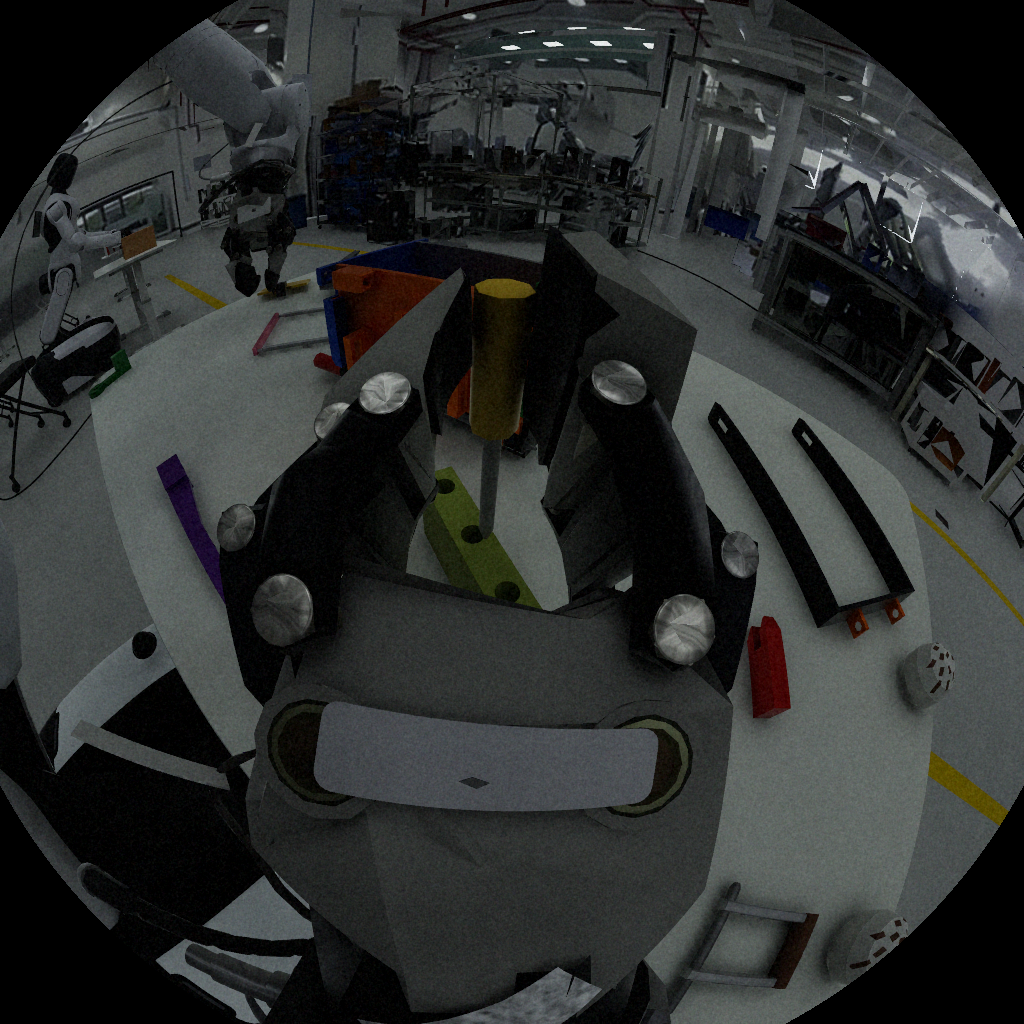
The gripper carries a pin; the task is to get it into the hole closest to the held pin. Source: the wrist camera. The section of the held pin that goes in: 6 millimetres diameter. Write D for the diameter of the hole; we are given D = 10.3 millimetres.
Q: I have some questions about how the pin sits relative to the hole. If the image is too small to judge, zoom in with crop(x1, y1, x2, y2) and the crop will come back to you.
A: crop(450, 470, 560, 580)
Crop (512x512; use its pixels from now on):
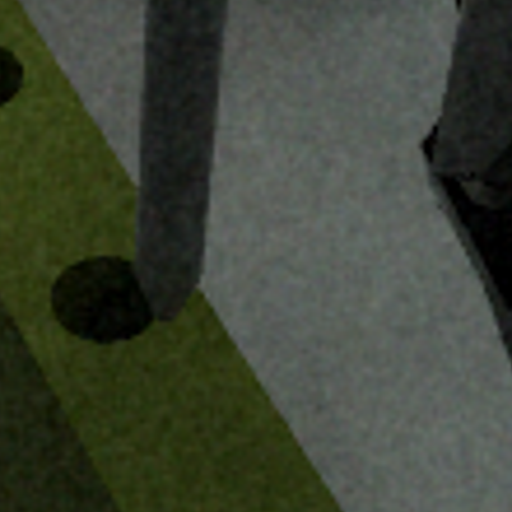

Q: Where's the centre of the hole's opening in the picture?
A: [105, 299]

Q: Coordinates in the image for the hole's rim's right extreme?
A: [160, 302]

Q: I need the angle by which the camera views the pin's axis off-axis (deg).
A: 34 degrees

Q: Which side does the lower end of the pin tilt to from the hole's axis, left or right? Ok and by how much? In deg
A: right, 1 degree

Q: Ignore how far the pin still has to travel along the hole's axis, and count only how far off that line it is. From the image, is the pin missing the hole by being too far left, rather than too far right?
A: No

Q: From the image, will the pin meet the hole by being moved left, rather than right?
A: Yes

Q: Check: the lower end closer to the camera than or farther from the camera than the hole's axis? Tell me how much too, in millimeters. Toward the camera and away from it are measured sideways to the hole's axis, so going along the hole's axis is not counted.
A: closer, 5.7 mm

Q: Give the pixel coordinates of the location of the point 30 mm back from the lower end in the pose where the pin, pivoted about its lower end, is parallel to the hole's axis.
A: [184, 80]

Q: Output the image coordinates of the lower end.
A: [165, 314]

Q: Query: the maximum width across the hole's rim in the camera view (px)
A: 109 px

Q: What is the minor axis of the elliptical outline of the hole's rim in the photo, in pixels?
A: 86 px

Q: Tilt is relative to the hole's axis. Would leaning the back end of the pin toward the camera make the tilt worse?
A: Yes

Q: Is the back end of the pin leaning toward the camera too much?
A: Yes

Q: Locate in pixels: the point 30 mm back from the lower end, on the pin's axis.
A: [180, 94]

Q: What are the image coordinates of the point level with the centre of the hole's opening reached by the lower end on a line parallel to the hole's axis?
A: [162, 352]
